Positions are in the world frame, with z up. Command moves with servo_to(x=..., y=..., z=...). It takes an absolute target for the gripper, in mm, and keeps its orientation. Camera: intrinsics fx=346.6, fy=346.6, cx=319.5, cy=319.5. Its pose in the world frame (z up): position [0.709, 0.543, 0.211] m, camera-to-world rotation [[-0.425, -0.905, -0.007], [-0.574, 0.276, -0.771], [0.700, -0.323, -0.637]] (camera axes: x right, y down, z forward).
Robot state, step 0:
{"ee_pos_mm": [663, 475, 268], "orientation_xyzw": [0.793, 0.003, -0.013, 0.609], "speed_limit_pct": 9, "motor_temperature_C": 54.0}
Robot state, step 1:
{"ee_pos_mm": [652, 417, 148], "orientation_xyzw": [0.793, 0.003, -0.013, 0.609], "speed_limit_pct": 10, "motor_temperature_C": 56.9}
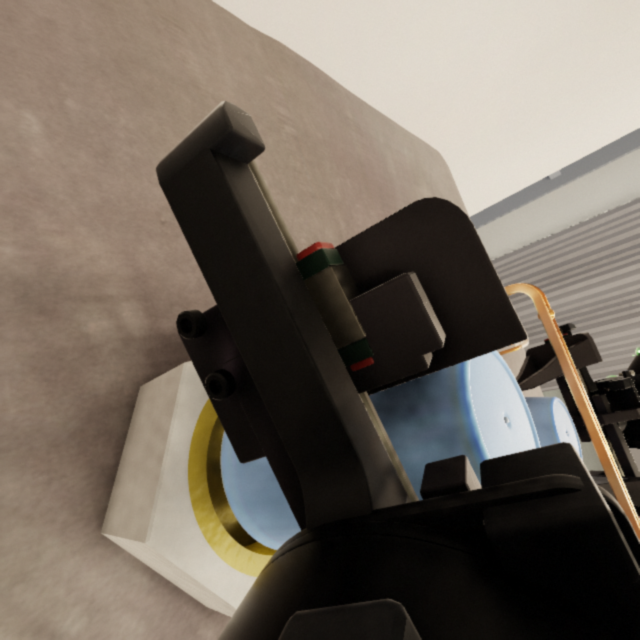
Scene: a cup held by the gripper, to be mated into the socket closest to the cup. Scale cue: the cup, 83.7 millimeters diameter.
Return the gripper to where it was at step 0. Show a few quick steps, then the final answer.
Now at [652, 417, 148]
Move by [11, 58, 120]
x: 652 + 11 = 663
y: 417 + 58 = 475
z: 148 + 120 = 268
So: servo_to(x=663, y=475, z=268)

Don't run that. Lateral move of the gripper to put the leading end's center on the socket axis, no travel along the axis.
servo_to(x=651, y=417, z=148)

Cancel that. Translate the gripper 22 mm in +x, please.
servo_to(x=674, y=417, z=148)
